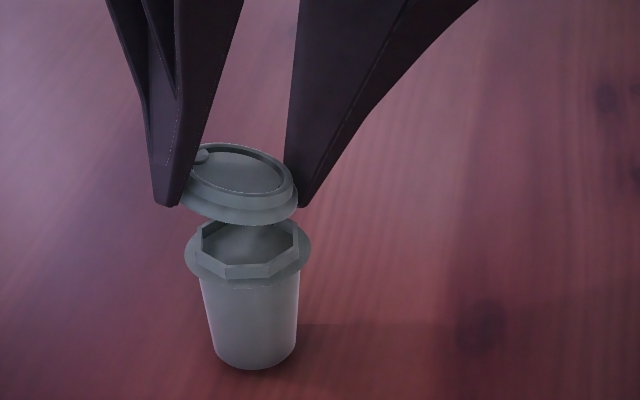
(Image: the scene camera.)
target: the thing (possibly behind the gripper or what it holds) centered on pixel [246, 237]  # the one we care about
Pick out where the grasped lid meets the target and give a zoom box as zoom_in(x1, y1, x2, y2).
zoom_in(150, 140, 370, 360)
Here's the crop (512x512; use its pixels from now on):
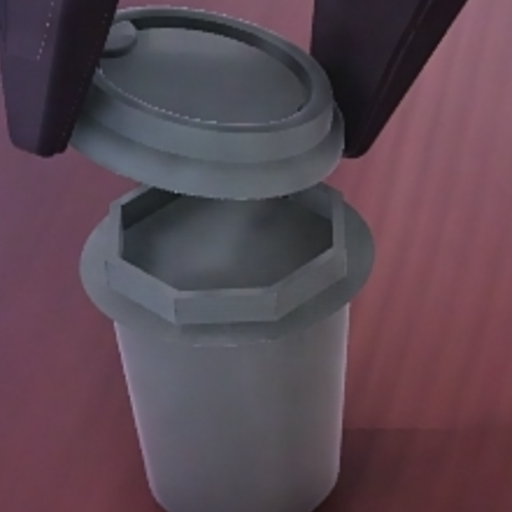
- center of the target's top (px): (225, 225)
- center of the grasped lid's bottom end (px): (192, 120)
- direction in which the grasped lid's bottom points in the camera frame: [-0.22, 0.86, 0.45]

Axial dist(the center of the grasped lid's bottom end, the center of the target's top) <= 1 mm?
no
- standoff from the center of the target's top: 14.0 mm
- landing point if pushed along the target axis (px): (200, 218)

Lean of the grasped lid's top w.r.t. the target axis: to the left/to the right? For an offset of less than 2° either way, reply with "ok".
right

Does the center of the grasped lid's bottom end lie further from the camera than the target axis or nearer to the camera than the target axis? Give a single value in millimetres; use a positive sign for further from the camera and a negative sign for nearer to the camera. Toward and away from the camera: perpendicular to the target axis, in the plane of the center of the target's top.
2.1

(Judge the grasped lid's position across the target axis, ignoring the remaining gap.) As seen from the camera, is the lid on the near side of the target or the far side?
far

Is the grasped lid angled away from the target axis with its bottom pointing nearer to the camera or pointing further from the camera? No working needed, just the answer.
nearer

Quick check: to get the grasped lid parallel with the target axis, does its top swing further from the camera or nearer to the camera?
nearer

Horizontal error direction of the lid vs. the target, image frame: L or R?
L
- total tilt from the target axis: 15°
